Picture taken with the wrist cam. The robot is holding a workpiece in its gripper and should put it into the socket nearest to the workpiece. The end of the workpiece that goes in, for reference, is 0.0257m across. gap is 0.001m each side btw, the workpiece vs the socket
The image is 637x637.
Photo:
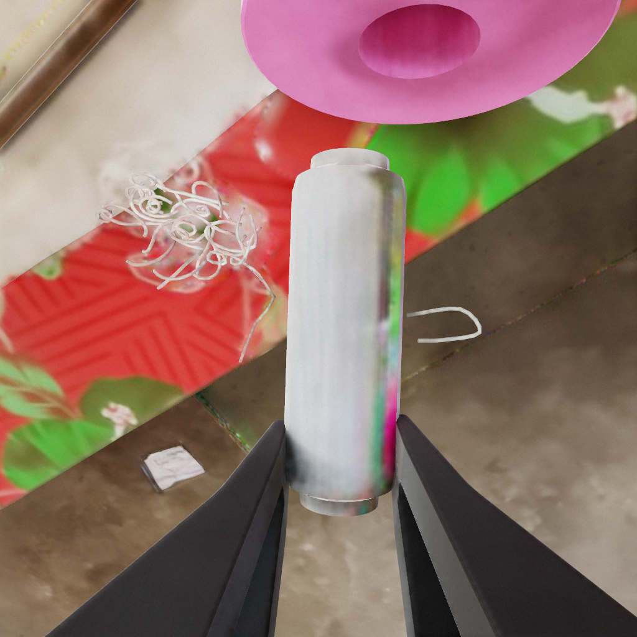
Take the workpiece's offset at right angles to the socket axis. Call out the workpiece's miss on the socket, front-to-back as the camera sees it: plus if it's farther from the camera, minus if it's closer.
-2.9 mm
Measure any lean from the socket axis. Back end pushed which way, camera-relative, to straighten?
Toward the camera.
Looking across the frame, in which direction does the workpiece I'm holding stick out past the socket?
To the left.
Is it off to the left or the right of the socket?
left
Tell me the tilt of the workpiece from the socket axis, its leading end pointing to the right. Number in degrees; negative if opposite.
0
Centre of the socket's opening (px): [417, 46]
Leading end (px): [350, 161]
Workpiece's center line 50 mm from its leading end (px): [342, 382]
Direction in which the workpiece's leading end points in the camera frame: [0.03, -1.00, 0.01]
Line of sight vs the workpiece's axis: 72°
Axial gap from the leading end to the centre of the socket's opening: 28.2 mm
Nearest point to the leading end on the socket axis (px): [415, 165]
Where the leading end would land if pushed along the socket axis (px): [353, 41]
